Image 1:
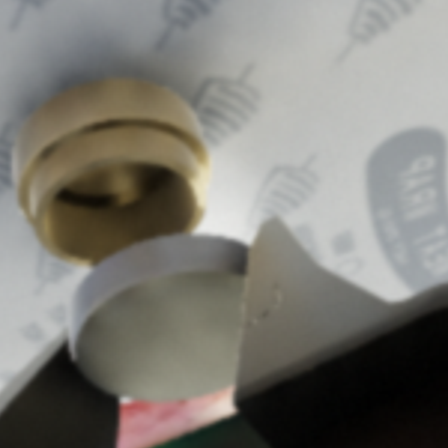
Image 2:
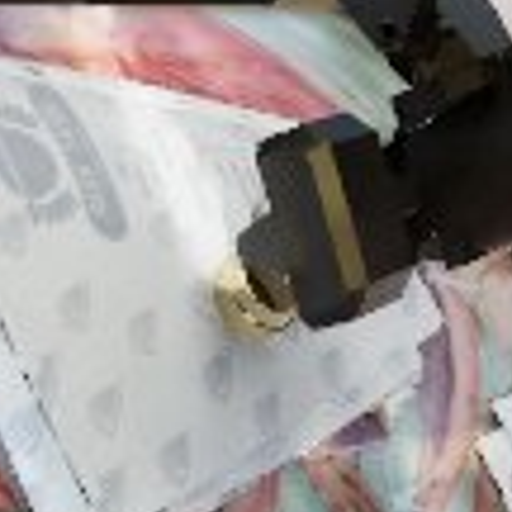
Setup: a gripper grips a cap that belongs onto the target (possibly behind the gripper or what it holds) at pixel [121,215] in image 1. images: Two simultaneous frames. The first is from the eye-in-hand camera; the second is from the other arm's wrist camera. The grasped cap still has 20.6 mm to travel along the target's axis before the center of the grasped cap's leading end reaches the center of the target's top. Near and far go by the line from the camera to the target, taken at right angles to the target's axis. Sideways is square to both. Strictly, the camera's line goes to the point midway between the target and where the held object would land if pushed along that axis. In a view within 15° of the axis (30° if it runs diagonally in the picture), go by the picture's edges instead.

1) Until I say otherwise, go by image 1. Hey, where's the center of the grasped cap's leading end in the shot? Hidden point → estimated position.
[175, 306]
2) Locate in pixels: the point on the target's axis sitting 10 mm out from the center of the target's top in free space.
[130, 256]
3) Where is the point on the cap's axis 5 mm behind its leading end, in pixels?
[180, 328]
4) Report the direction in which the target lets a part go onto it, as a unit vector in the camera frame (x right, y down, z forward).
[-0.18, -0.78, 0.61]
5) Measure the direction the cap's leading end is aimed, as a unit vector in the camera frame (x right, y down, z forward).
[-0.12, -0.72, 0.68]
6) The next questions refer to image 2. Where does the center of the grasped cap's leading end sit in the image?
[285, 241]
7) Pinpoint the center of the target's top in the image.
[270, 281]
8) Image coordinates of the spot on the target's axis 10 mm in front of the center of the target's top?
[283, 267]
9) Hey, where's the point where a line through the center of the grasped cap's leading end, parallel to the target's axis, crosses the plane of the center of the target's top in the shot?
[257, 271]
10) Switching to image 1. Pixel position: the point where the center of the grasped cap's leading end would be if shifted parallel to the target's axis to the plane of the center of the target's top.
[154, 219]
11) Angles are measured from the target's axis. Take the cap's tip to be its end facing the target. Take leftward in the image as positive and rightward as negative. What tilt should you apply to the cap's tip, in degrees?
2°
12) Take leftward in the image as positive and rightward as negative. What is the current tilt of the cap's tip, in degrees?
-2°
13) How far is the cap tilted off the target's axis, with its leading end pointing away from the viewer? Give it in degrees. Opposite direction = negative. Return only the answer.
+6
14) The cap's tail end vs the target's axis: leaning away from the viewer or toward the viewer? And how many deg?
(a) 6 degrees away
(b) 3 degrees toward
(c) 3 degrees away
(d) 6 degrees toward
d
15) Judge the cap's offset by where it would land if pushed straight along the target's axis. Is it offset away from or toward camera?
Away
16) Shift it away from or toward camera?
Toward
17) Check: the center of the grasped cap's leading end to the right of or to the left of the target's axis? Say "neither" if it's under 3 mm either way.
Right
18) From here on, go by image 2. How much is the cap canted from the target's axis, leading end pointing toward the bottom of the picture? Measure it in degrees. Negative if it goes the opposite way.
-6
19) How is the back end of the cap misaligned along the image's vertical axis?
Tilted down
